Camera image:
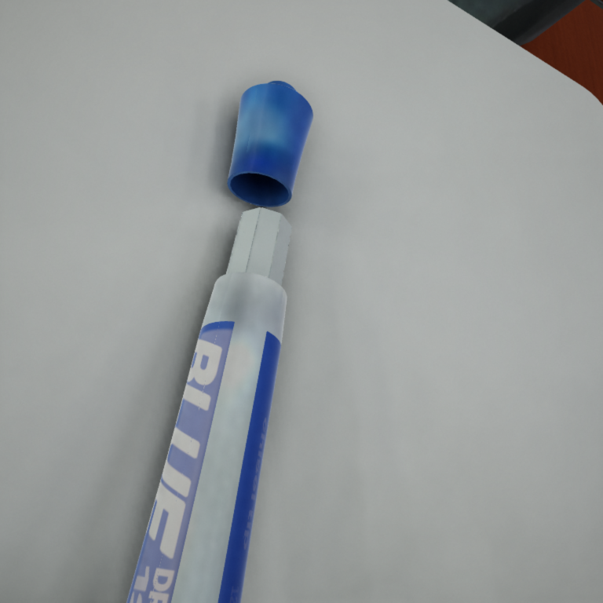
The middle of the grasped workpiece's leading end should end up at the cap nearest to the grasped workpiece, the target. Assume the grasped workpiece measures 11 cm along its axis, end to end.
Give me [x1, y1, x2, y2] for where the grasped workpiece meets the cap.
[110, 120, 430, 440]
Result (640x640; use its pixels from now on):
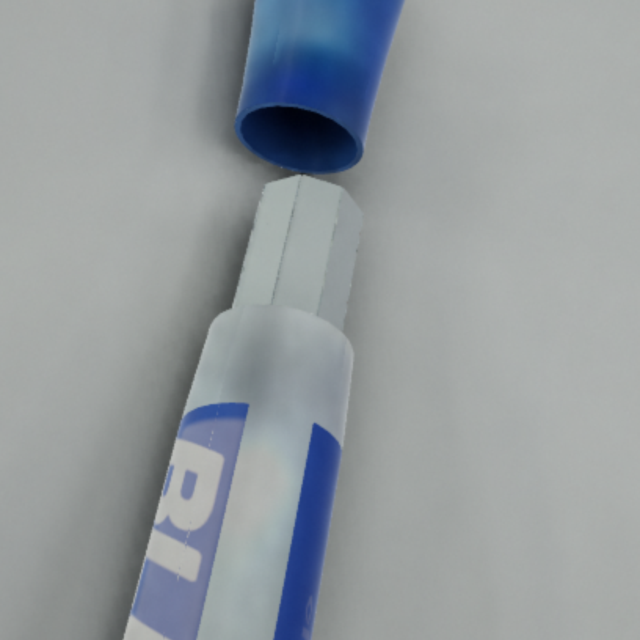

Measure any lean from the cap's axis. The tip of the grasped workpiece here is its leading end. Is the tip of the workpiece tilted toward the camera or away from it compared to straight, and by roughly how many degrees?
Away from the camera, 13°

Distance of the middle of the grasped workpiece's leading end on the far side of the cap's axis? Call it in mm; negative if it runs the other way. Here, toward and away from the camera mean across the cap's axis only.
1.5

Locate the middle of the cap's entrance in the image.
x=298, y=140

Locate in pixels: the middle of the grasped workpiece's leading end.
x=310, y=211

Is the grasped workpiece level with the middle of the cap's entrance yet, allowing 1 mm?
No

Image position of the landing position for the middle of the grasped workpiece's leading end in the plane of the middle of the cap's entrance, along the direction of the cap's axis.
x=322, y=152

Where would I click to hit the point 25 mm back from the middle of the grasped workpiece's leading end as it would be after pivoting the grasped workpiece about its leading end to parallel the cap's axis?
x=268, y=411

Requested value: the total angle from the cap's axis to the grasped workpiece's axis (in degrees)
13
